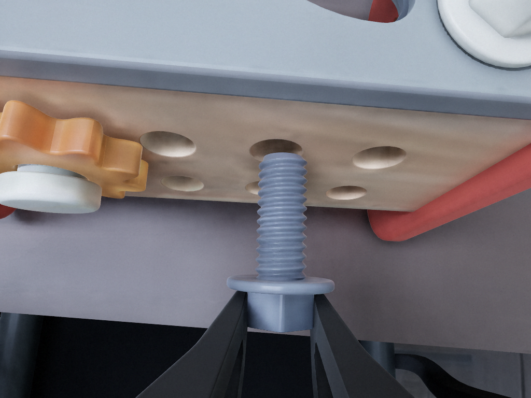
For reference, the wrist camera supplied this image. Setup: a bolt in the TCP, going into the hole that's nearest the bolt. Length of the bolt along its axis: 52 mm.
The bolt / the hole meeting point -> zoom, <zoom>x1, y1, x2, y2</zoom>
<zoom>140, 80, 410, 350</zoom>
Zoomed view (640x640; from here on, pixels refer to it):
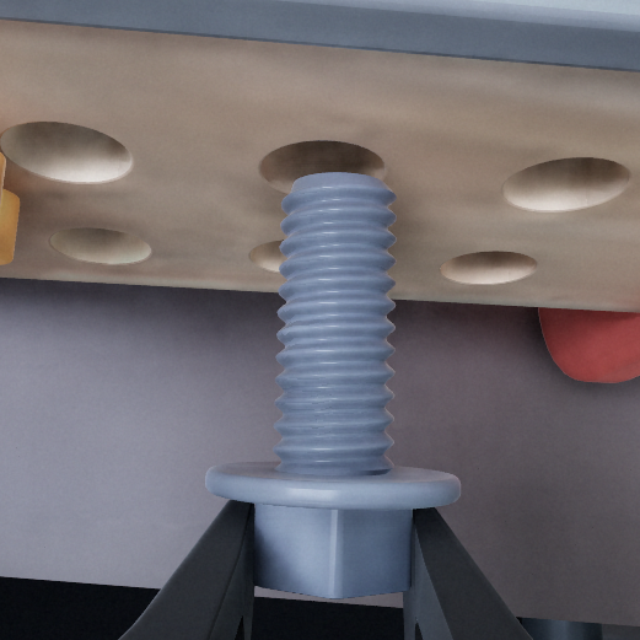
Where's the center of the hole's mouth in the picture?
(322, 170)
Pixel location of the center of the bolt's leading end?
(342, 185)
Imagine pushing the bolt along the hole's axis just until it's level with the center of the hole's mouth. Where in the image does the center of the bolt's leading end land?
(342, 171)
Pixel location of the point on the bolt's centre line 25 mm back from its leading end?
(338, 367)
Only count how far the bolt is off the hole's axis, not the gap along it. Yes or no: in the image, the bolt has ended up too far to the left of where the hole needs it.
No
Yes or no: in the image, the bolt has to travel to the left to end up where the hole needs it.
Yes
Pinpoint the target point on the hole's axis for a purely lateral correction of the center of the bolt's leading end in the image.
(322, 185)
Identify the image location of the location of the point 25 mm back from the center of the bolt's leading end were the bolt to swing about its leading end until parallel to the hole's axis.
(341, 361)
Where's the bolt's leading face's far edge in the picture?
(341, 198)
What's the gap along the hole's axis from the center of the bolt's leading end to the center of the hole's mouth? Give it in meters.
0.0022 m
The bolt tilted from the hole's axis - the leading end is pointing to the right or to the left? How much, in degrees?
1° right
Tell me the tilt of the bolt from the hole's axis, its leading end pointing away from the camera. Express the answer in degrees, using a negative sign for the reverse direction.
-11
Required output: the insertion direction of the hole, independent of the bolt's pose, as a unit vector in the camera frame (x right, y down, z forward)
[0.03, -0.94, 0.33]
